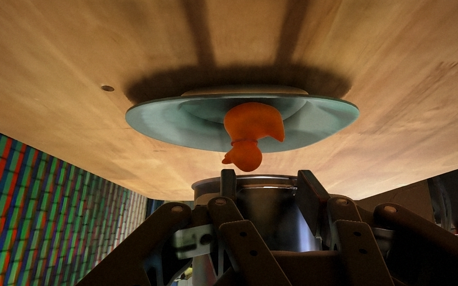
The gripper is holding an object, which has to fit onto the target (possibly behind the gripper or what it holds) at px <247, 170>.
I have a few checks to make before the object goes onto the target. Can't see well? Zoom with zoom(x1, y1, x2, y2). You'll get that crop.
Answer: zoom(170, 110, 340, 280)
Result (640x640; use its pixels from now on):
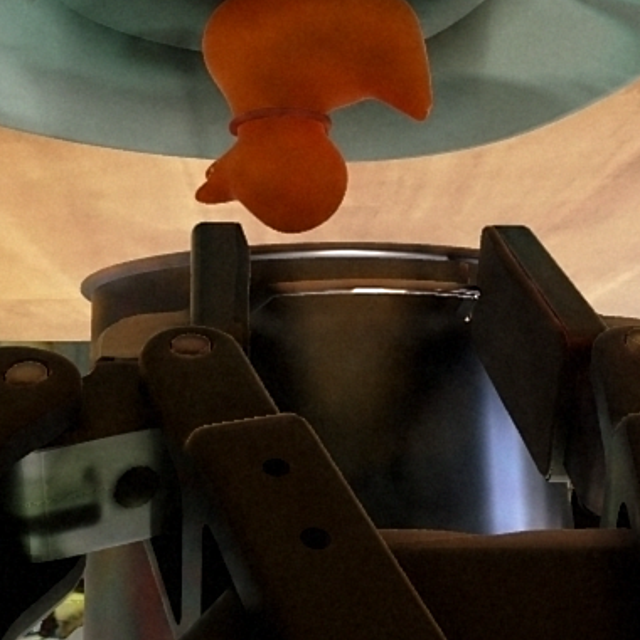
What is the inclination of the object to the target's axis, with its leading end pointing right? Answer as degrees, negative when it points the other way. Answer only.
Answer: 0
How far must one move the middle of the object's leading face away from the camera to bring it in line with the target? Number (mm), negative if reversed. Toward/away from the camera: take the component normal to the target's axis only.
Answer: -2.0
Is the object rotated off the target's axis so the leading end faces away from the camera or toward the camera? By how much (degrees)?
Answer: 1° toward
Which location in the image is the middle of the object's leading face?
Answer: (317, 285)
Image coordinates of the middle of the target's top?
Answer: (292, 226)
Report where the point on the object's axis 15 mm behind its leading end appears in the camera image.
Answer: (319, 360)
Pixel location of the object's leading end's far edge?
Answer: (315, 316)
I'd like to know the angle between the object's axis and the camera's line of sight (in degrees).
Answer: 81
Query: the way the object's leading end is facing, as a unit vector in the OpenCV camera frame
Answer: [-0.01, -0.95, 0.30]
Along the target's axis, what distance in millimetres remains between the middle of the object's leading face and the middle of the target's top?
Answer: 12.0 mm
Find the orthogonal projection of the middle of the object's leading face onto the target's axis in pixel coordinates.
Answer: (293, 284)
